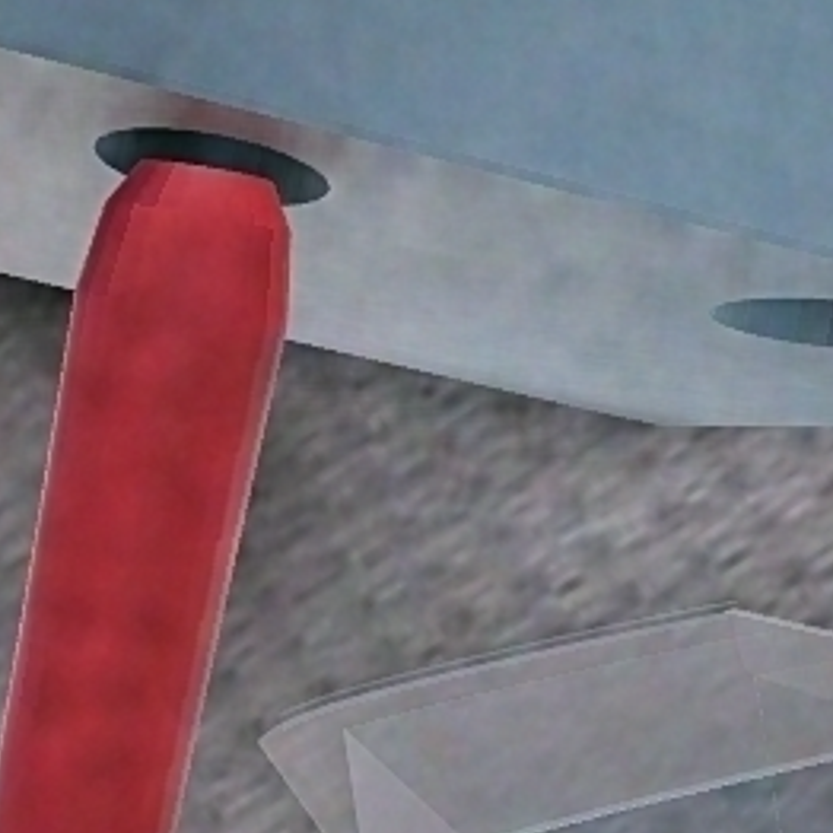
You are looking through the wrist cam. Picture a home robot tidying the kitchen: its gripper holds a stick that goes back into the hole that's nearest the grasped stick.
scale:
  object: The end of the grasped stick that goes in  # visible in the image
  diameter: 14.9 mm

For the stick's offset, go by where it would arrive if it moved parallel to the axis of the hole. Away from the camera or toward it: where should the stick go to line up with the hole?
Away from it

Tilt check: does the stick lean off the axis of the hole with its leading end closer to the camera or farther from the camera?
Closer

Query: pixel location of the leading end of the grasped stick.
(208, 170)

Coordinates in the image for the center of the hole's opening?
(209, 170)

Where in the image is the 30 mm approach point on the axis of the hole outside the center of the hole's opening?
(124, 568)

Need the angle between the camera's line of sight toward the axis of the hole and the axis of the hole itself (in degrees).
74°

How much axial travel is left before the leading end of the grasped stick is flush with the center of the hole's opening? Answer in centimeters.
0.18 cm

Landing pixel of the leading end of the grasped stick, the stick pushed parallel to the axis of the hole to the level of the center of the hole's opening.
(213, 144)

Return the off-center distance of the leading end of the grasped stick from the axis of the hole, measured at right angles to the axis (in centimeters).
0.64 cm
